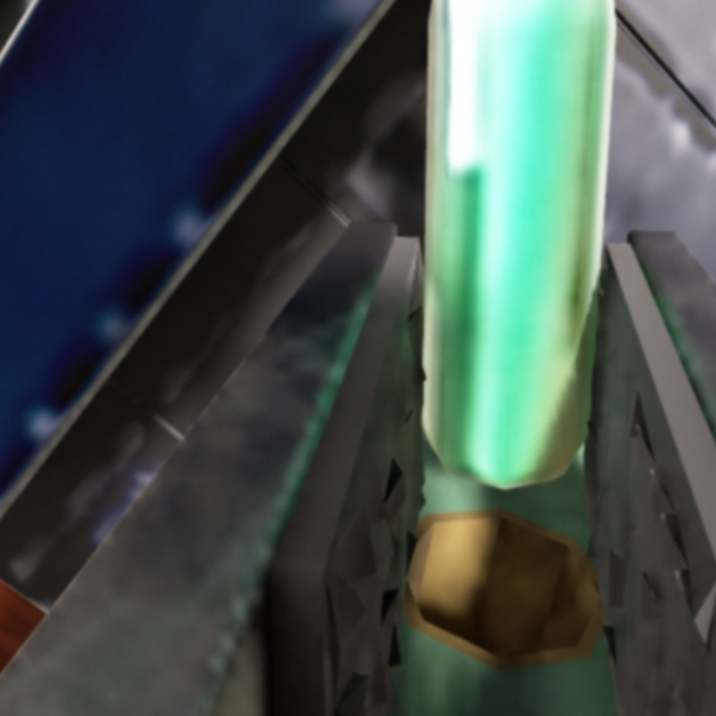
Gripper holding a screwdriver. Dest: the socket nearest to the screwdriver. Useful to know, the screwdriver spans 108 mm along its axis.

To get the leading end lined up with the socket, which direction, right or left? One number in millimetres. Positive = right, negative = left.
2.4
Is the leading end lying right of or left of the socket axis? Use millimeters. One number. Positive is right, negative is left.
-2.4
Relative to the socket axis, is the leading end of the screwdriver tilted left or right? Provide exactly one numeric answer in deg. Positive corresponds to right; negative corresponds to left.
9
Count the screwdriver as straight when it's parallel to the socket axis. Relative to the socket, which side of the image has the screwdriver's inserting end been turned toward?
Right
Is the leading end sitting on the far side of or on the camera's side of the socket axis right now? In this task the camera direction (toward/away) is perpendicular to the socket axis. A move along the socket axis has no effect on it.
camera's side
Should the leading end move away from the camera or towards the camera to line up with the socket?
away
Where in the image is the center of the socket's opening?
[501, 580]
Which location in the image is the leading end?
[504, 452]
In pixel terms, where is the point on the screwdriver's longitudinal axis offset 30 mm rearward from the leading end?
[519, 101]
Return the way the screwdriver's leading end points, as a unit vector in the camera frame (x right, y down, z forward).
[-0.03, 0.93, 0.36]
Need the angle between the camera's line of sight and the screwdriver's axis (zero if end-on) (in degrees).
58°
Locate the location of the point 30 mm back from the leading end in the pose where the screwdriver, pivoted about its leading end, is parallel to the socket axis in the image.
[585, 110]
